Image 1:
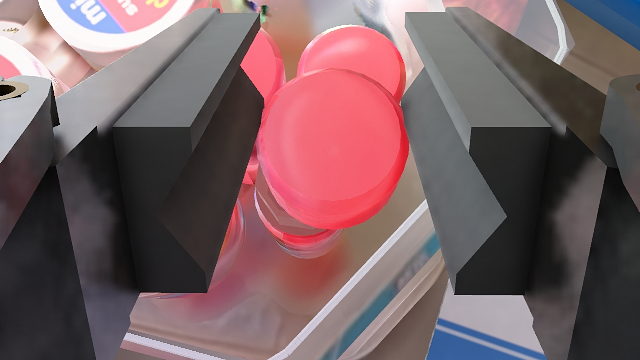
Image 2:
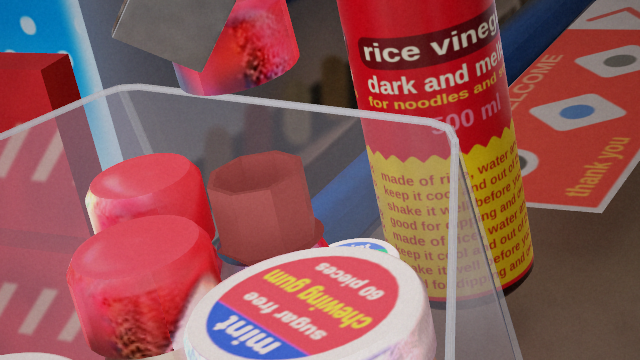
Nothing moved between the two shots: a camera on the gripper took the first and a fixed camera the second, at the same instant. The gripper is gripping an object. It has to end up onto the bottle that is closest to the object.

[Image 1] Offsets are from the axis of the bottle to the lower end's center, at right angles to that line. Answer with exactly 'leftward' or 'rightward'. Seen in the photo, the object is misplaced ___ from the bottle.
rightward
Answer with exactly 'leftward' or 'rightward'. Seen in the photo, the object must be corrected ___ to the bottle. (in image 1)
leftward
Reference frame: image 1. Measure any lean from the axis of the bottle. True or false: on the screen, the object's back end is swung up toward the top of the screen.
True
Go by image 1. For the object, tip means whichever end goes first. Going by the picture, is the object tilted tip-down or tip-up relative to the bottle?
tip-down
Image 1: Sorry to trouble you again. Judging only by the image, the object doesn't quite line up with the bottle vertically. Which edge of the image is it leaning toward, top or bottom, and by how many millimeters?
Bottom, 2 mm
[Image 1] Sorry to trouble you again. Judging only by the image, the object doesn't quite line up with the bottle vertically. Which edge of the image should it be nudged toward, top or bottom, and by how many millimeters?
Top, 2 mm
